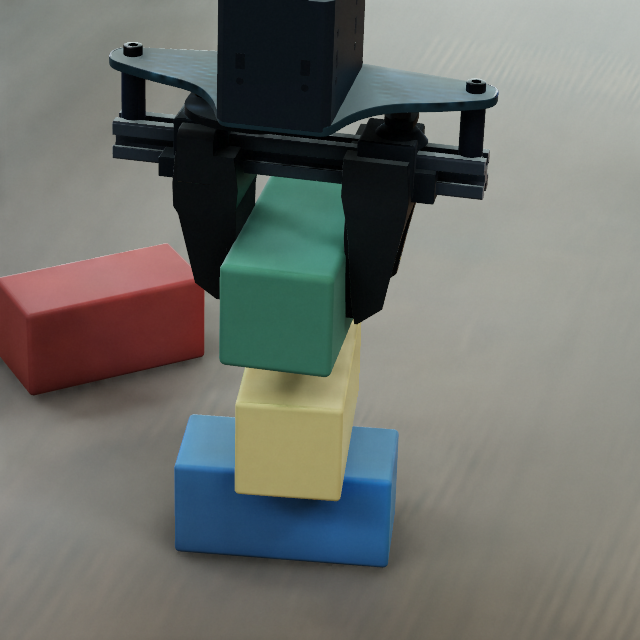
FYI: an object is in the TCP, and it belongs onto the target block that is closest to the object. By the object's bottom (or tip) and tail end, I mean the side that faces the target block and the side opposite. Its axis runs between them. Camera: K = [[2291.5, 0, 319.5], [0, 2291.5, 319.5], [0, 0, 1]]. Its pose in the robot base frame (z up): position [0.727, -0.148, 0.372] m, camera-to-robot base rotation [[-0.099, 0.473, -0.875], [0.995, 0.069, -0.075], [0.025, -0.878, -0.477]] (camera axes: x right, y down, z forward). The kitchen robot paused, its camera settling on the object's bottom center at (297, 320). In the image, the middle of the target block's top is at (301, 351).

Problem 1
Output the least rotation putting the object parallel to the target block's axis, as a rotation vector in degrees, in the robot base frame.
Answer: [0, 1, 0]
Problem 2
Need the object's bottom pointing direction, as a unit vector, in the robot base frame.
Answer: [0.01, 0.00, -1.00]
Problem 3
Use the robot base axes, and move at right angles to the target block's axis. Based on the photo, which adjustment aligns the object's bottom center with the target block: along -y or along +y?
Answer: +y
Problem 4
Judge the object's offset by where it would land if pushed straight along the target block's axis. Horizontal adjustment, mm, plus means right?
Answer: 1.2 mm
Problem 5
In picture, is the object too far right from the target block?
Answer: No
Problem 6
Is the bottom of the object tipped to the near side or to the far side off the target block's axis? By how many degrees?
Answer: near side, 0.6 deg
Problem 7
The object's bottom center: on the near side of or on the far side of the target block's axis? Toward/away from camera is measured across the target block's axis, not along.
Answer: near side
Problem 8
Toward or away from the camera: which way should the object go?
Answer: Away from the camera
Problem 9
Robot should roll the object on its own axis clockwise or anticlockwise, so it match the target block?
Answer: anticlockwise
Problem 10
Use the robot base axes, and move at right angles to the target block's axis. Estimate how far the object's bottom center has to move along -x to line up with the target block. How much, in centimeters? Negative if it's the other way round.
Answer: 0.56
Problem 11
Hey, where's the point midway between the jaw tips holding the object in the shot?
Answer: (298, 283)
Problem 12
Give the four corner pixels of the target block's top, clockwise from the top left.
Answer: (261, 295), (363, 302), (344, 411), (233, 403)
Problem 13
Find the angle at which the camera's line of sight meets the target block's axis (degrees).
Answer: 60.7 deg
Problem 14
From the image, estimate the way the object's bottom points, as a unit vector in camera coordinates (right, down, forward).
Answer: [-0.03, 0.88, 0.47]
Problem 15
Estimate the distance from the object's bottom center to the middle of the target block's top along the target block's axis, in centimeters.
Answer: 1.27 cm
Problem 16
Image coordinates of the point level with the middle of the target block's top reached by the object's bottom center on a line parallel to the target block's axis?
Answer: (296, 360)
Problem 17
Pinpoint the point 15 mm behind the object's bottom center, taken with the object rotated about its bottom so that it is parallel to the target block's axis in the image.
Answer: (298, 271)
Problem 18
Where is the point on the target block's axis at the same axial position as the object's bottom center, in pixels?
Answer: (302, 310)
